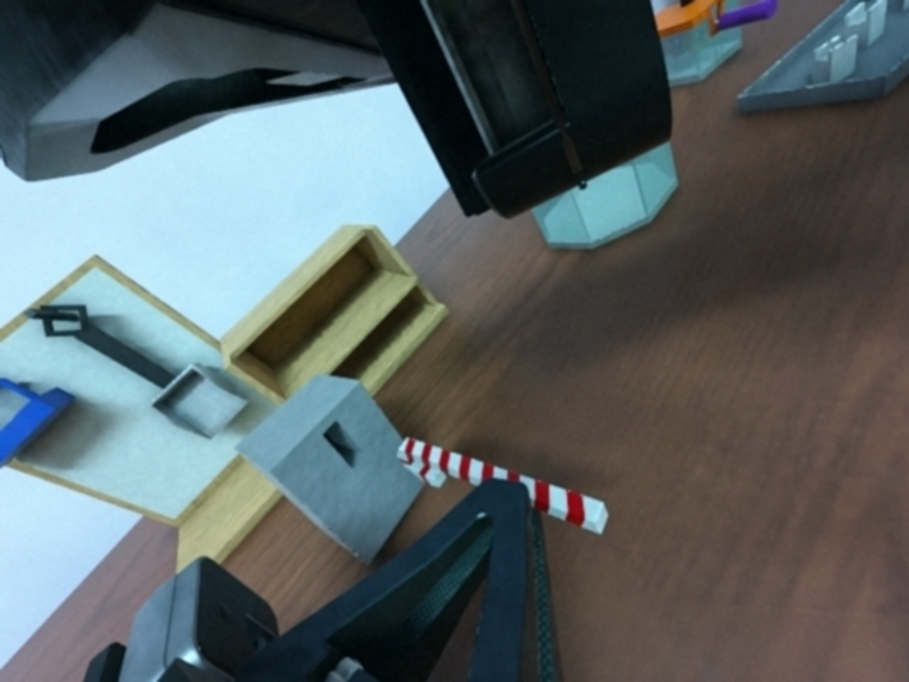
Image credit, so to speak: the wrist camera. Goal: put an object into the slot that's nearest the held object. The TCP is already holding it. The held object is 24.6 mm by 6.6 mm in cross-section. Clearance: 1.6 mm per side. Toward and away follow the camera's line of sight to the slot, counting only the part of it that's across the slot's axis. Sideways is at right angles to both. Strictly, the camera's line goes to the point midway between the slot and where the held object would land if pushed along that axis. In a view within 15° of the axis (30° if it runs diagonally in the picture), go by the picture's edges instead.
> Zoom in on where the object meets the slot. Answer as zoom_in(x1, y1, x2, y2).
zoom_in(280, 340, 580, 640)
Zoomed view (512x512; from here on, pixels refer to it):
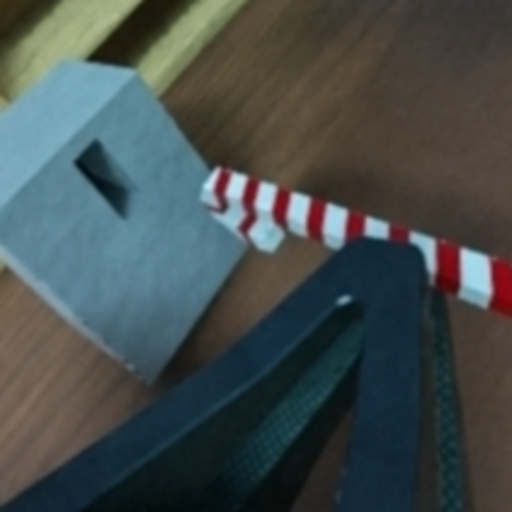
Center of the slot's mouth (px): (110, 180)
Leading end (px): (213, 198)
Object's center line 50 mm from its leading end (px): (350, 251)
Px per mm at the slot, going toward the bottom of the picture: 3.5
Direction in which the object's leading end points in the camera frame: [-0.71, -0.02, 0.70]
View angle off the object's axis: 41 deg
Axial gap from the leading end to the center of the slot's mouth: 33.0 mm
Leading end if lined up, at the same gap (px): (174, 206)
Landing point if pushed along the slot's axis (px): (148, 174)
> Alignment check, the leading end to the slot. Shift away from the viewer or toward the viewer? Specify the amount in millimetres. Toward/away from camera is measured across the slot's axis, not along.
Toward, 12.1 mm
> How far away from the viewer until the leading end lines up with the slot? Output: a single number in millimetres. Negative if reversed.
-12.1
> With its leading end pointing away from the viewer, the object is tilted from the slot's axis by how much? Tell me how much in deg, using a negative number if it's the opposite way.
1
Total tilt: 1 deg
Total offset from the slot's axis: 13.3 mm
